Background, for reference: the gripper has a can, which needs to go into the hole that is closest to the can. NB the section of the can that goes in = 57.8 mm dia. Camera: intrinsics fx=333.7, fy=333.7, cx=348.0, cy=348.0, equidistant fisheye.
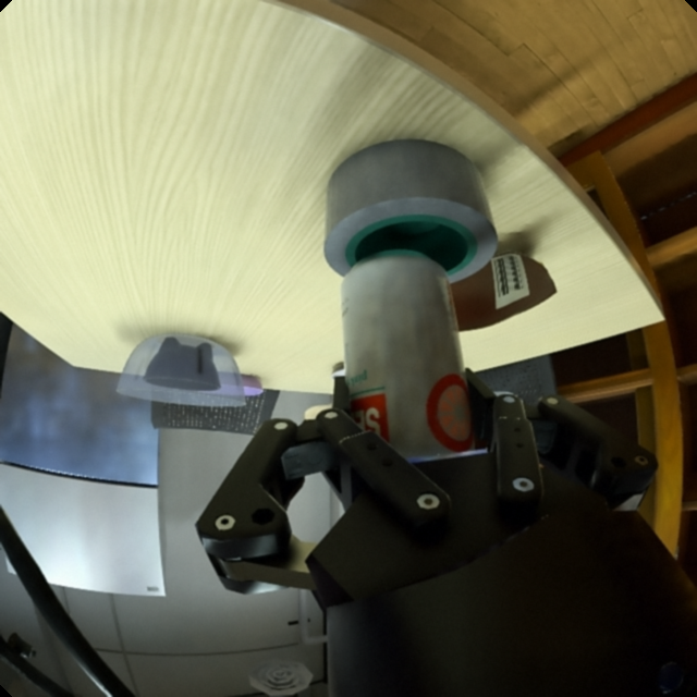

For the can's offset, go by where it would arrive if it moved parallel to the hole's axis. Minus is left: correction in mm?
11 mm

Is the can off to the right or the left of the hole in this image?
The left

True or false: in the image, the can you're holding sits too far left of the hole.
True

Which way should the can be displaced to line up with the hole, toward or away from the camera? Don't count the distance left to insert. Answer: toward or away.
toward

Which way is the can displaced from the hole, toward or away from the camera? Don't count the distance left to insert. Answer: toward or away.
away

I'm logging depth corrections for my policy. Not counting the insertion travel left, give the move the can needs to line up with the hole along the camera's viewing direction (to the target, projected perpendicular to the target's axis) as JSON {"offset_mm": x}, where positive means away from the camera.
{"offset_mm": -5}

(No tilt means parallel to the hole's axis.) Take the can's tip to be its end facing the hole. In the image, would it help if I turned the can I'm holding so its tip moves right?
Yes

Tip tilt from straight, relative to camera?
2° away from the camera.

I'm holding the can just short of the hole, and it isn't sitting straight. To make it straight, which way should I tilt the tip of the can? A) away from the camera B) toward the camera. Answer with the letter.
B

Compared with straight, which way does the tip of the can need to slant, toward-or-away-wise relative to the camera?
Toward the camera
